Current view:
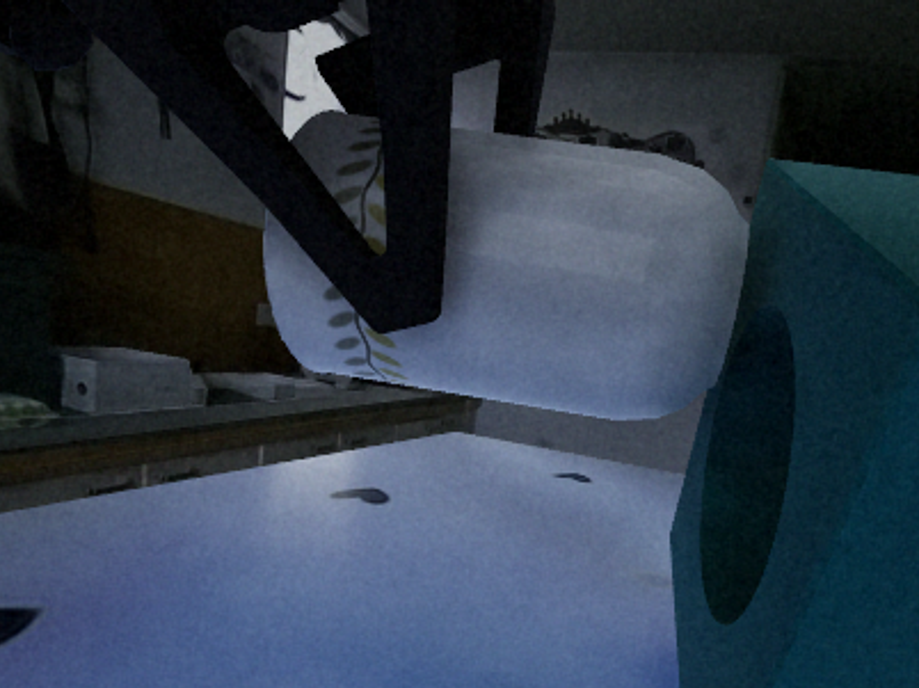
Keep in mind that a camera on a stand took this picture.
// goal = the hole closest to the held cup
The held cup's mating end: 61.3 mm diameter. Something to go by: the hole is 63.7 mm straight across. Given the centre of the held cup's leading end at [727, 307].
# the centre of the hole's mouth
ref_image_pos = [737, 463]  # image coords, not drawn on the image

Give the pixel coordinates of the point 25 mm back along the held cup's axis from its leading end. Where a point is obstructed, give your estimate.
[621, 291]

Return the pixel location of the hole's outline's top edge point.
[766, 304]

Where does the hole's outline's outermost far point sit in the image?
[708, 443]

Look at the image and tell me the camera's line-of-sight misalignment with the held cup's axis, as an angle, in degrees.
84 degrees

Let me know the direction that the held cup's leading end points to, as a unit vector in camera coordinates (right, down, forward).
[0.97, 0.18, -0.14]

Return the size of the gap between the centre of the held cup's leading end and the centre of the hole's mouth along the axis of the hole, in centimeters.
0.26 cm

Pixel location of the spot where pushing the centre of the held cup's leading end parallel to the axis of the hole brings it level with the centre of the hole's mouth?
[739, 308]

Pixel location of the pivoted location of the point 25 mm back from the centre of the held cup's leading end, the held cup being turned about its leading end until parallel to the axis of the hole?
[621, 293]

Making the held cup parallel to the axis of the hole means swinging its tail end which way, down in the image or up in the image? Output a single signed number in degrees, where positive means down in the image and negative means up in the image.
+1

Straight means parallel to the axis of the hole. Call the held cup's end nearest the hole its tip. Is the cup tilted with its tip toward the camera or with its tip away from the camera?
It's tilted 5° with its tip toward the camera.

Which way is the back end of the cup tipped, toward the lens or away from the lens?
Away from the lens

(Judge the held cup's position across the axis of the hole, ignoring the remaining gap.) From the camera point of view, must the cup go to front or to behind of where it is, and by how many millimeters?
To front, 24.1 mm

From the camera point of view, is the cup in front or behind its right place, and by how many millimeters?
Behind, 24.1 mm

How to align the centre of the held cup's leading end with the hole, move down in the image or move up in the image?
down

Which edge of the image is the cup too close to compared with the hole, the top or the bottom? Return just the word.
top
